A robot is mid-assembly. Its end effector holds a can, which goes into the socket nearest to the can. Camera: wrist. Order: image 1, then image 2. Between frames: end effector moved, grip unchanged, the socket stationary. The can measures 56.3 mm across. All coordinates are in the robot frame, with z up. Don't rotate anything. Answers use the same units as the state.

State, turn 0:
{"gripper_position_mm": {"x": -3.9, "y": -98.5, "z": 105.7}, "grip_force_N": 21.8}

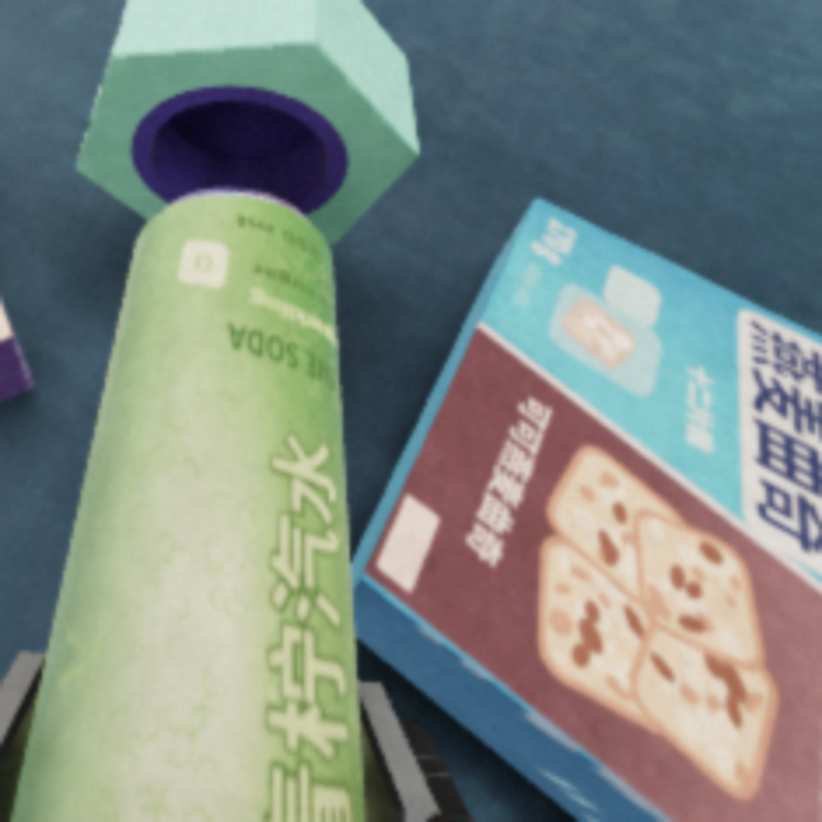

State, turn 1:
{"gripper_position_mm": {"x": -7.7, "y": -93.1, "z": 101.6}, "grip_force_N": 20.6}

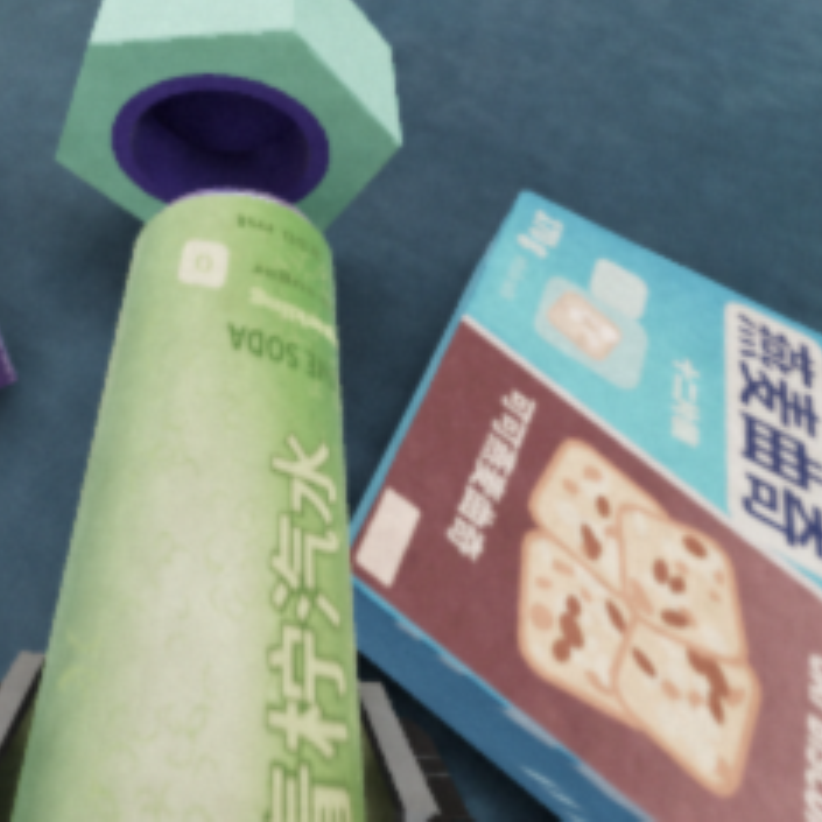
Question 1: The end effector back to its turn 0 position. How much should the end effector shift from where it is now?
{"x": 3.8, "y": -5.4, "z": 4.1}
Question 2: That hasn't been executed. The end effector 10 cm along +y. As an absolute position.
{"x": -7.7, "y": 6.9, "z": 101.6}
